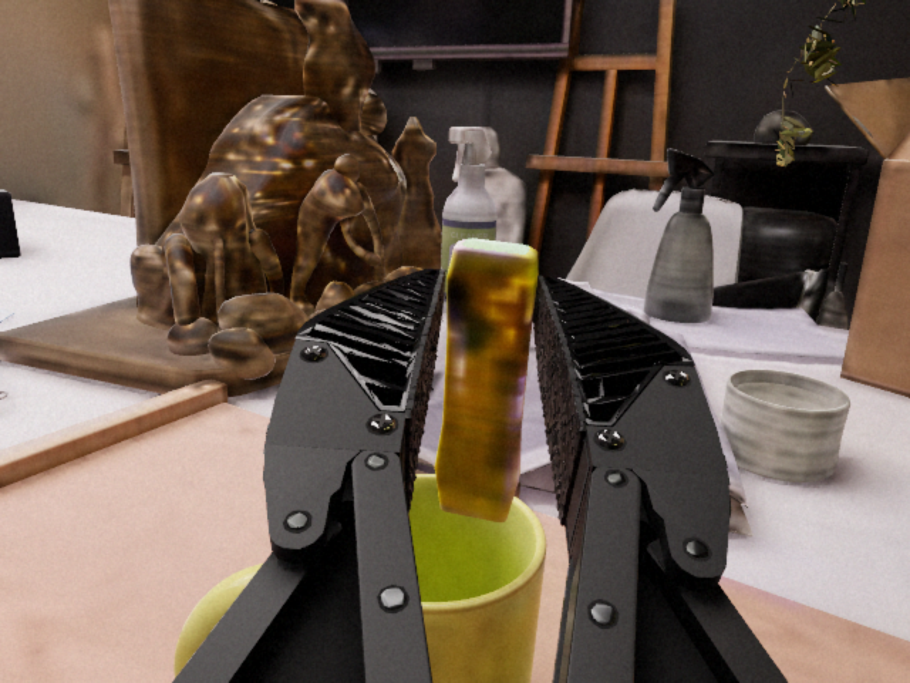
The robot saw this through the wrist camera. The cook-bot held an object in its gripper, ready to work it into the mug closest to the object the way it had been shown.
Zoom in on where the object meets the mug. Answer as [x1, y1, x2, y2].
[180, 133, 730, 683]
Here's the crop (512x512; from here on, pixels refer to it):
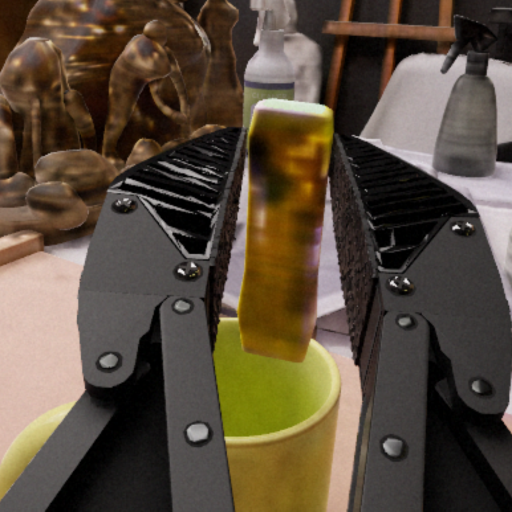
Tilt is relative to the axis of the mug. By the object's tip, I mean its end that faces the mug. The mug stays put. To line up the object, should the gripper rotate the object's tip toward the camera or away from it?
Rotate the tip 12.4° toward the camera.
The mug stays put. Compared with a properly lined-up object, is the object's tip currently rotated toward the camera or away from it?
The tip is rotated 12.4° away from the camera.
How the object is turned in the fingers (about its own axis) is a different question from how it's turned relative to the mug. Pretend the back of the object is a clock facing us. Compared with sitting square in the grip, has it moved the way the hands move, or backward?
It has moved the way the hands move, 11.0°.
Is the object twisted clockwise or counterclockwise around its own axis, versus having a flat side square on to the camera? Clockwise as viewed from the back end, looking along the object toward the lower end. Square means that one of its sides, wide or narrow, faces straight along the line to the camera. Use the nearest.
clockwise
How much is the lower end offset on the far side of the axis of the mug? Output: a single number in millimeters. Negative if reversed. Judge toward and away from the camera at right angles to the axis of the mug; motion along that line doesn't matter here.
-9
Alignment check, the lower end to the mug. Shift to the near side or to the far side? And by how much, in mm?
far side, 9 mm
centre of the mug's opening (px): (234, 368)
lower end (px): (274, 351)
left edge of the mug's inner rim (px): (136, 364)
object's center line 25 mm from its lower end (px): (278, 296)
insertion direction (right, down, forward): [-0.04, 0.95, 0.31]
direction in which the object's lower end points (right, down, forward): [-0.04, 0.86, 0.51]
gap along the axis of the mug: 14 mm
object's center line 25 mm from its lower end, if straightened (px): (277, 287)
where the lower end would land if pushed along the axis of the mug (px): (272, 384)
